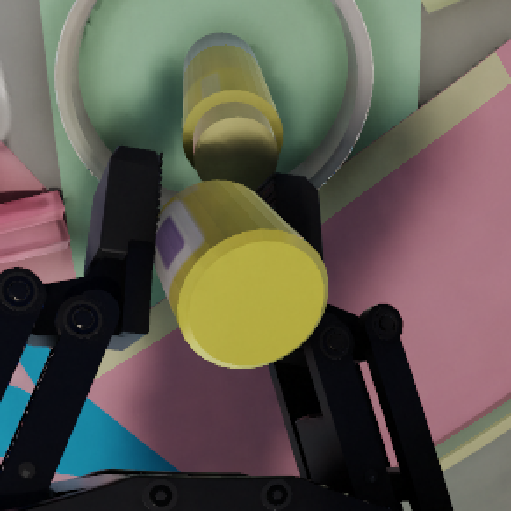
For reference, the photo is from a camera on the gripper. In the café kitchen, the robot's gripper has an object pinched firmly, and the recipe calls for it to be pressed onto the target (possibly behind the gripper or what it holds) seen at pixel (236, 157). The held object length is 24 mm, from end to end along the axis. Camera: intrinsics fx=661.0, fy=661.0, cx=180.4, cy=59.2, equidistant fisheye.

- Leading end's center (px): [213, 240]
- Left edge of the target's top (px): [193, 162]
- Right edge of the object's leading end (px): [273, 227]
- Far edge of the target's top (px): [240, 195]
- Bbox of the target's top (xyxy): [193, 116, 278, 195]
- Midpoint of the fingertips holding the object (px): [205, 165]
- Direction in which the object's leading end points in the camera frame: [-0.20, -0.10, 0.97]
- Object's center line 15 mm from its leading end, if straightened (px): [216, 293]
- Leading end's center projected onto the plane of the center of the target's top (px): [209, 183]
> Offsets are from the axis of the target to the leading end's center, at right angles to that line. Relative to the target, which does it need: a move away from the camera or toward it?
toward
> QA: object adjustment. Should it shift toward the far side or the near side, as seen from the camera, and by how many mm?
Near side, 5 mm
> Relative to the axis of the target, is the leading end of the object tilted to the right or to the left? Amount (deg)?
13.1° left
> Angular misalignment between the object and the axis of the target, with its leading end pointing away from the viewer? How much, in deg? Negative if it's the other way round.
6.9
